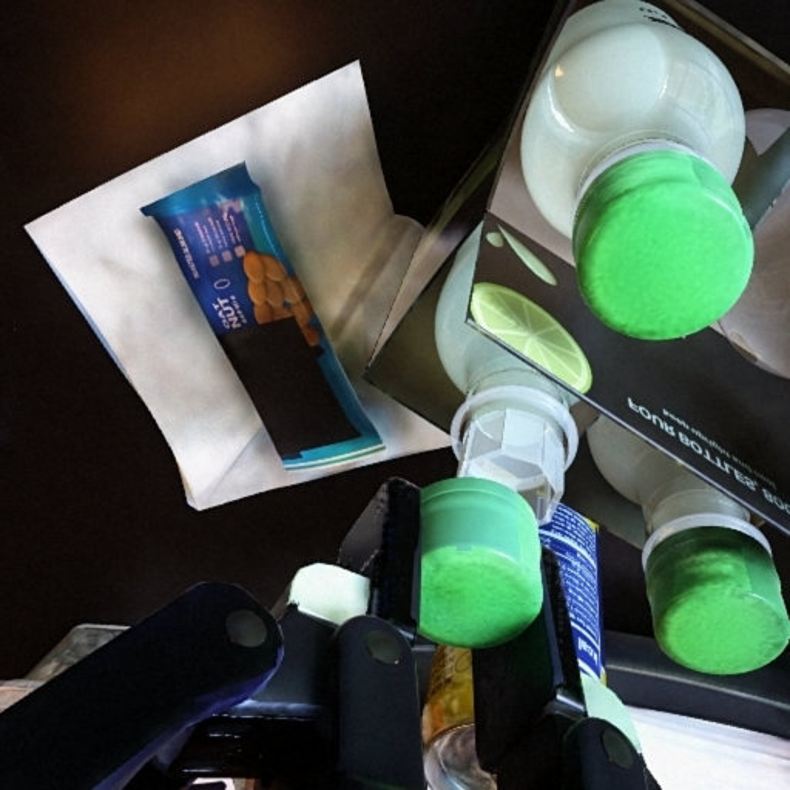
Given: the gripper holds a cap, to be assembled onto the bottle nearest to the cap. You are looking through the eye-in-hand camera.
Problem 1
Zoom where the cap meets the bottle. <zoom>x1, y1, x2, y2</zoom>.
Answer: <zoom>350, 380, 620, 650</zoom>
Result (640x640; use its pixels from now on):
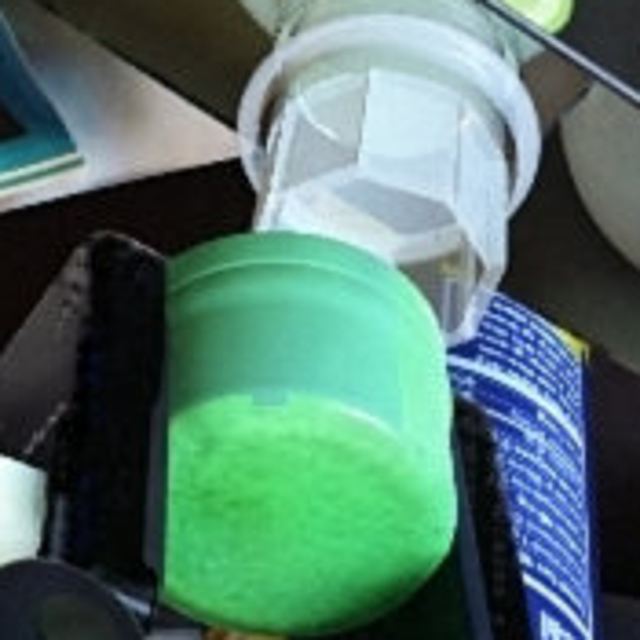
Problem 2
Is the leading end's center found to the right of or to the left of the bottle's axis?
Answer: left
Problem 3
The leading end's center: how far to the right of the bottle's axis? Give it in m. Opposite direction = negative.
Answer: -0.006
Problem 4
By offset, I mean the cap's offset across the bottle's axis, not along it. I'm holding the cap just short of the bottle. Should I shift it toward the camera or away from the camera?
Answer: I should shift it toward the camera.
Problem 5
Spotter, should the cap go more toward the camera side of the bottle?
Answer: Yes
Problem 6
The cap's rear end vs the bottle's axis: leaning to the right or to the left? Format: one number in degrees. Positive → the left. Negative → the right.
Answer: -7
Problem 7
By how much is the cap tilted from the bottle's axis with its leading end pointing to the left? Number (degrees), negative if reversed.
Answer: 7
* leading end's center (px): (278, 358)
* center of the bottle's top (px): (371, 269)
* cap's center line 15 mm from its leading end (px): (278, 502)
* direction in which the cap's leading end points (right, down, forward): [0.08, -0.53, 0.84]
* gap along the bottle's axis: 0.007 m
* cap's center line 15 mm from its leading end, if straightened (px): (254, 500)
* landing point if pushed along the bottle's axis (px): (287, 303)
